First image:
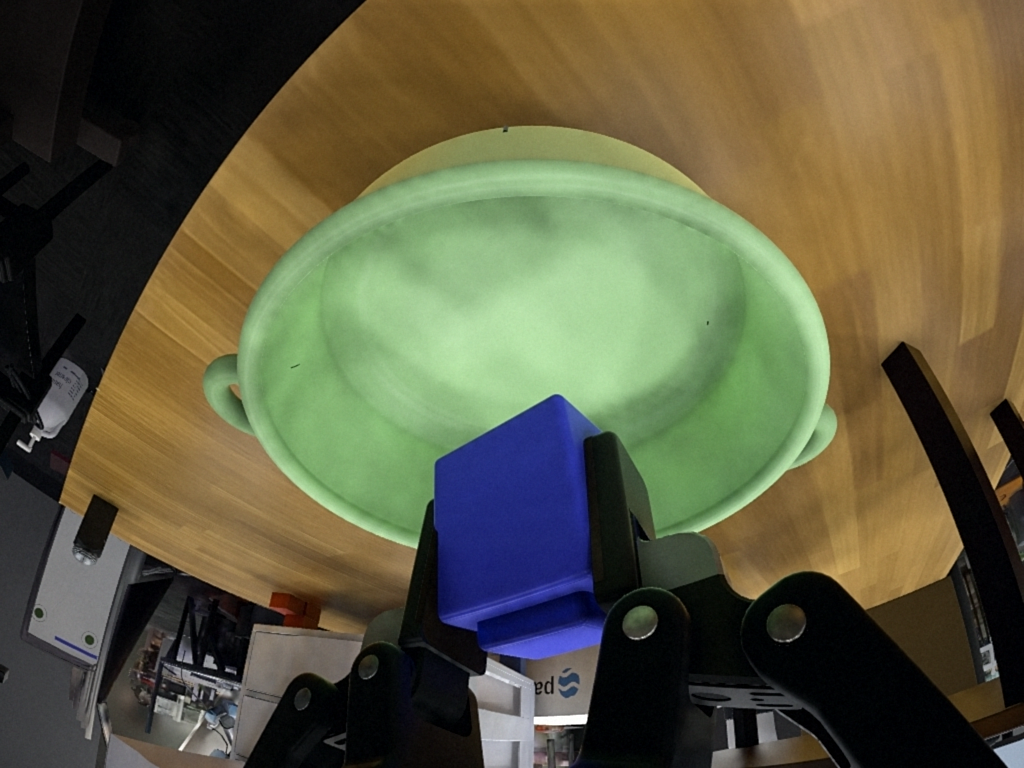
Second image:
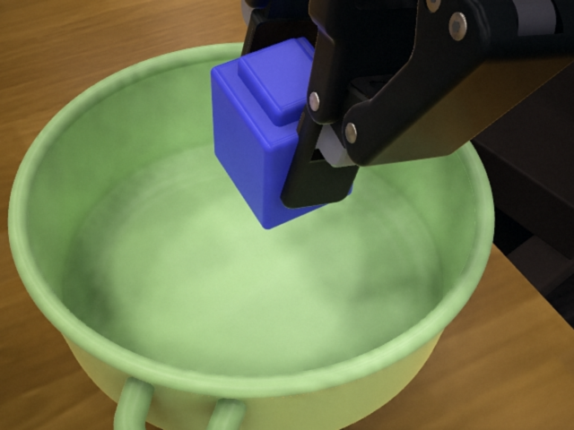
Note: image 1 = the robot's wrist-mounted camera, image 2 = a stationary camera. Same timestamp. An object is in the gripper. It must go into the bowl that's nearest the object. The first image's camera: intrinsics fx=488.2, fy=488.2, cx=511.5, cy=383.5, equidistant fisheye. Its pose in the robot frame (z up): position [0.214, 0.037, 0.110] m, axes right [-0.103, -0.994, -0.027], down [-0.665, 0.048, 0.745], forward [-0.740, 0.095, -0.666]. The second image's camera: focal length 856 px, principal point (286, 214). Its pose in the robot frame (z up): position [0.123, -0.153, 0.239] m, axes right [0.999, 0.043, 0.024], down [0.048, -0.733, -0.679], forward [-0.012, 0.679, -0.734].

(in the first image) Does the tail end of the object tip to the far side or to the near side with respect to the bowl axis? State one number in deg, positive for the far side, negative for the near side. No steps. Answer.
-1.4
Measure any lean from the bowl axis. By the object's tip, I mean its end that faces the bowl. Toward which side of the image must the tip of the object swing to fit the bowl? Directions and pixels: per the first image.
Right
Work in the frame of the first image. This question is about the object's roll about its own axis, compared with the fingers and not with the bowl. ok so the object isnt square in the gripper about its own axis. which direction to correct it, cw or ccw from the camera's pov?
cw
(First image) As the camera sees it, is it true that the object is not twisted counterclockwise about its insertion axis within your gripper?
No
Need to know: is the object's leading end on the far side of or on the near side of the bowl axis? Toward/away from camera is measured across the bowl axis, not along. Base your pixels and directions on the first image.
Near side
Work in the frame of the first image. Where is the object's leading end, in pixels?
(532, 455)
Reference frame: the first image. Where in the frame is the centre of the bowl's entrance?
(533, 461)
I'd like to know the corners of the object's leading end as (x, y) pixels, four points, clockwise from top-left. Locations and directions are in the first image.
(431, 458), (557, 387), (627, 451), (513, 505)
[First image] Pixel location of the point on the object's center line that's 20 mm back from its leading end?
(542, 531)
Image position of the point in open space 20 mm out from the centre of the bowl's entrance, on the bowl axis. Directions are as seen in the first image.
(532, 531)
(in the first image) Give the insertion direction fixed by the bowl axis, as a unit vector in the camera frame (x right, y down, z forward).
[0.03, -0.75, 0.67]
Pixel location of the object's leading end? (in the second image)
(282, 174)
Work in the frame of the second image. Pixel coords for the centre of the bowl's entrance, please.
(253, 181)
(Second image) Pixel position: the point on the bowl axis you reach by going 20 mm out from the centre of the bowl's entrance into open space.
(252, 136)
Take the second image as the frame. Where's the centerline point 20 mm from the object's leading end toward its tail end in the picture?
(284, 133)
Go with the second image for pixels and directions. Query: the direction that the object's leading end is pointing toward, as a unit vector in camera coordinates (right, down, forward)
[-0.04, 0.59, 0.81]
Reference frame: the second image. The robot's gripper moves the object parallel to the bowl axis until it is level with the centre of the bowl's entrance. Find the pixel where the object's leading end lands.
(281, 184)
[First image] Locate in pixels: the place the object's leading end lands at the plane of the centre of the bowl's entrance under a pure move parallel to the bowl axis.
(532, 440)
